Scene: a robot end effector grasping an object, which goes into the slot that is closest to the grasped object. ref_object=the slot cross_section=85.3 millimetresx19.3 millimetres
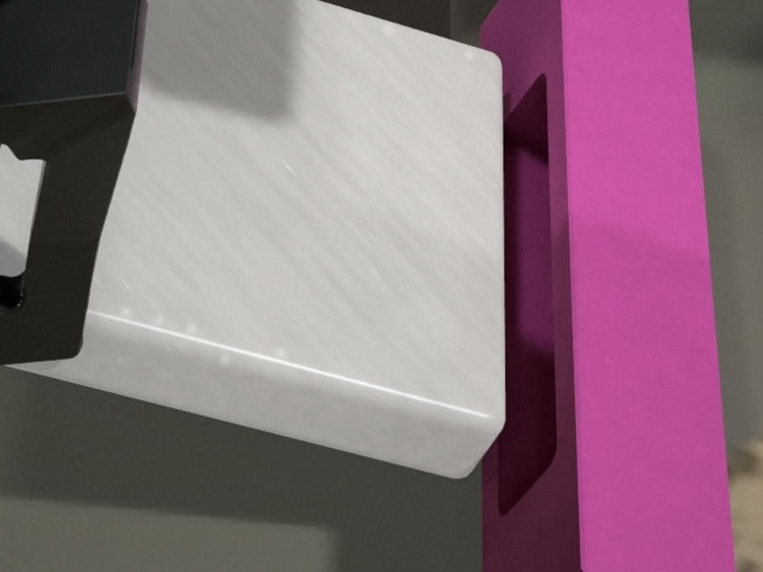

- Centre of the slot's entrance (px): [523, 283]
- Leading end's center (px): [488, 258]
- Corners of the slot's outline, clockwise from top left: [546, 65], [557, 458], [498, 523], [494, 134]
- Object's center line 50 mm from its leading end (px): [208, 181]
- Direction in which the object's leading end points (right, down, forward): [0.93, 0.25, 0.25]
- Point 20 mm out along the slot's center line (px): [415, 246]
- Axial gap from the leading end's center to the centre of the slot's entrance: 3.0 mm
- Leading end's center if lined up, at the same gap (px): [507, 277]
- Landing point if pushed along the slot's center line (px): [503, 264]
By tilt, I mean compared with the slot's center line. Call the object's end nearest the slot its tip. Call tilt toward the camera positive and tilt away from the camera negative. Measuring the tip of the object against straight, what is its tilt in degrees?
+3°
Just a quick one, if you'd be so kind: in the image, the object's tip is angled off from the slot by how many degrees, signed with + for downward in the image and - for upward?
-3°
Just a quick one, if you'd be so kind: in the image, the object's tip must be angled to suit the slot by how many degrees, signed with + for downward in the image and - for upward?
+3°
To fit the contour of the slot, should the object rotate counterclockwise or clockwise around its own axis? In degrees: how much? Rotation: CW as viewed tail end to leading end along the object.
Counterclockwise, 1°
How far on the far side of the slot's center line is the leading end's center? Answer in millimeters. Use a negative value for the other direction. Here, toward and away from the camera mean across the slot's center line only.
+11.5
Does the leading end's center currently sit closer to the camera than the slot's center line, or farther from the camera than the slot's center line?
Farther
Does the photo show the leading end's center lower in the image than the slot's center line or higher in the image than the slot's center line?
Higher
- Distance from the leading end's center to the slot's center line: 11.6 mm
